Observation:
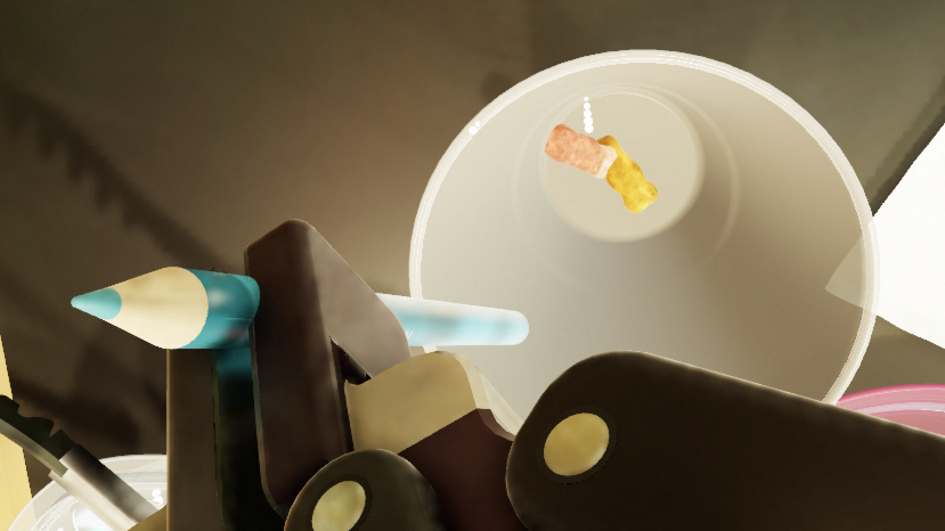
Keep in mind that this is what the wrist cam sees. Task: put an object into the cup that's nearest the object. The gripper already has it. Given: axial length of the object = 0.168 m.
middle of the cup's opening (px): [636, 281]
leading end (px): [513, 327]
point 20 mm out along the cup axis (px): [639, 306]
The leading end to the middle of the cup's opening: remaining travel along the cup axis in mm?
Can't tell exactly when looking along the axis: probably 0 to 24 mm. A look from the side would settle it.
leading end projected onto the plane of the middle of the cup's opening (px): [514, 323]
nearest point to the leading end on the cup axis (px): [636, 284]
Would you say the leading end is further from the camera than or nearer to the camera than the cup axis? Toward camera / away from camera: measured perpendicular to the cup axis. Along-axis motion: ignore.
further
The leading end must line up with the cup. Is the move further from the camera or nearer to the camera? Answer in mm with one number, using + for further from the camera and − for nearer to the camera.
-12
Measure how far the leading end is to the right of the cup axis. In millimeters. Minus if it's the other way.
-25
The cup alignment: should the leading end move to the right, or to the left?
right
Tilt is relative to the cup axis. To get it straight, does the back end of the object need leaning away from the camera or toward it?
Away from the camera
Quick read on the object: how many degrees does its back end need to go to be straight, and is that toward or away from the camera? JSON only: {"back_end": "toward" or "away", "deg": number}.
{"back_end": "away", "deg": 16.5}
